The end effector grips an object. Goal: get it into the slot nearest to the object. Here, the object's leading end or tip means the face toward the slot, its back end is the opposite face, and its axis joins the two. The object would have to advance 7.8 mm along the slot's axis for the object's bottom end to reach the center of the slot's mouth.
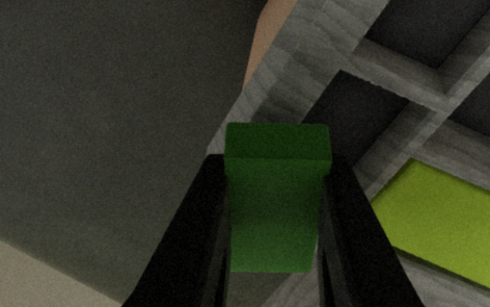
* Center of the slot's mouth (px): [332, 158]
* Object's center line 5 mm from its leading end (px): [272, 210]
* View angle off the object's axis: 60.8°
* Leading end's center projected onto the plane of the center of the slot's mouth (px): [274, 153]
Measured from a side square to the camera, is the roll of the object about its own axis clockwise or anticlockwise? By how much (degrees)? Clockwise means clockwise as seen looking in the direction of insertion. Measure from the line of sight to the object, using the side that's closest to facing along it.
Clockwise, 3.2°
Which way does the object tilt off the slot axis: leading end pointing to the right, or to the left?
Left
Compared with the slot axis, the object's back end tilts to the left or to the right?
Right
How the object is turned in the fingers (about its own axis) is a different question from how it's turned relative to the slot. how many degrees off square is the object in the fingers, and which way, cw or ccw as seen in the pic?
1.7° cw
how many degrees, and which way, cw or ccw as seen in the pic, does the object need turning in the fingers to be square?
1.7° ccw
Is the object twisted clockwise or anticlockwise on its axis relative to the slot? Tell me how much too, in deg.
Anticlockwise, 23.1°
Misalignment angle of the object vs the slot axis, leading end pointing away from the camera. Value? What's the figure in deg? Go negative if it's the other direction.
-6.7
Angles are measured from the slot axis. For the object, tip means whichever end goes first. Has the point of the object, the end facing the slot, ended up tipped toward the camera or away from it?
Toward the camera
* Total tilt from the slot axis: 8.6°
